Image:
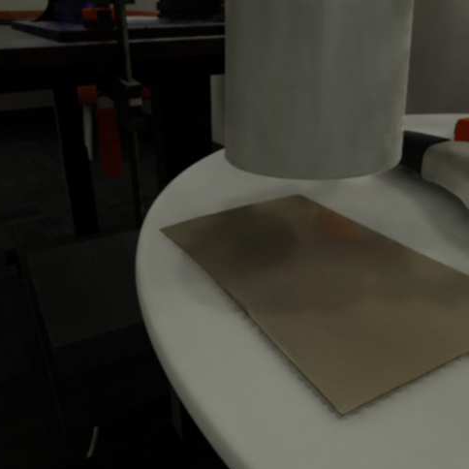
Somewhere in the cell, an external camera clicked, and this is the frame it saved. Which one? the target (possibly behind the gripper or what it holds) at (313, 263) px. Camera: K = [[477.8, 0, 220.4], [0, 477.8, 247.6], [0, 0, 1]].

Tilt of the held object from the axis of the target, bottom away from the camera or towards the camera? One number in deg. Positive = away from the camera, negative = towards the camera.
-3
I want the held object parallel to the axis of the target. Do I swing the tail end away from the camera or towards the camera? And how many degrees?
Towards, 3°
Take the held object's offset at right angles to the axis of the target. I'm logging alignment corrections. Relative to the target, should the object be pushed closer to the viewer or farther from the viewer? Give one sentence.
It should be pushed closer to the viewer.
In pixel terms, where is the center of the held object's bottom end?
(309, 157)
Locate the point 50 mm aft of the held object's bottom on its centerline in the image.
(313, 56)
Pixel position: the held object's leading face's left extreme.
(225, 155)
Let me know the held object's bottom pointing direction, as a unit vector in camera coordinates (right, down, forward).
[0.03, 0.91, 0.41]
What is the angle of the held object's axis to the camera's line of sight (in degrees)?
76°
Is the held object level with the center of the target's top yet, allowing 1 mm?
No
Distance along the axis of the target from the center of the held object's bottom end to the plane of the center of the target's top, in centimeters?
4.38 cm
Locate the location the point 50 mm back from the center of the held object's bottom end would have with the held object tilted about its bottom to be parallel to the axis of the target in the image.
(316, 56)
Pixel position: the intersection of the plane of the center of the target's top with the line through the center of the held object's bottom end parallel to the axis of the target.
(304, 231)
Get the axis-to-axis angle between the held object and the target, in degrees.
3°
